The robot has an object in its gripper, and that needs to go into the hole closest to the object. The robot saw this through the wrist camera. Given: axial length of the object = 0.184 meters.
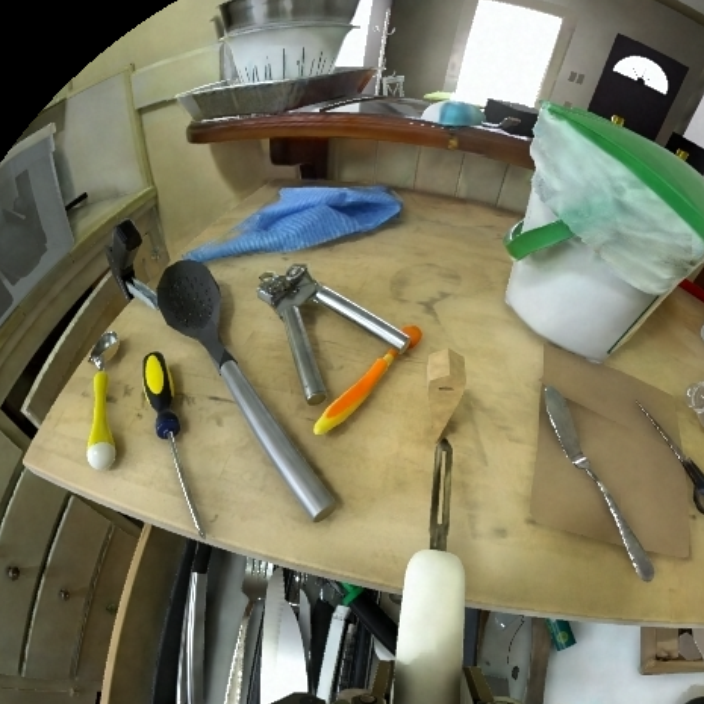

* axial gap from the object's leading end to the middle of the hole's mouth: 41 mm
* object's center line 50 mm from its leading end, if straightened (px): (448, 520)
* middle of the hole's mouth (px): (446, 388)

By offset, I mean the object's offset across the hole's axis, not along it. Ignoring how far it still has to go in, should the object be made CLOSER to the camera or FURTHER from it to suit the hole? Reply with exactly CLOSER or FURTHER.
FURTHER

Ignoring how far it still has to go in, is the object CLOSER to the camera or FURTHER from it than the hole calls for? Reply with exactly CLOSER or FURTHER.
CLOSER
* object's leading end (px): (445, 438)
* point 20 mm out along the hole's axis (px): (447, 413)

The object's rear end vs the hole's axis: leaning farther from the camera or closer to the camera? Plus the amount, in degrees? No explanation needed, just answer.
closer, 5 deg
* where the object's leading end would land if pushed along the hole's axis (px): (443, 383)

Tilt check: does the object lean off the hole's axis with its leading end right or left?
right

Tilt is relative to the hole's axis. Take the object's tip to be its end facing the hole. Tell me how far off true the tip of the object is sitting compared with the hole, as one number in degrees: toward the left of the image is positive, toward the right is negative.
-6°
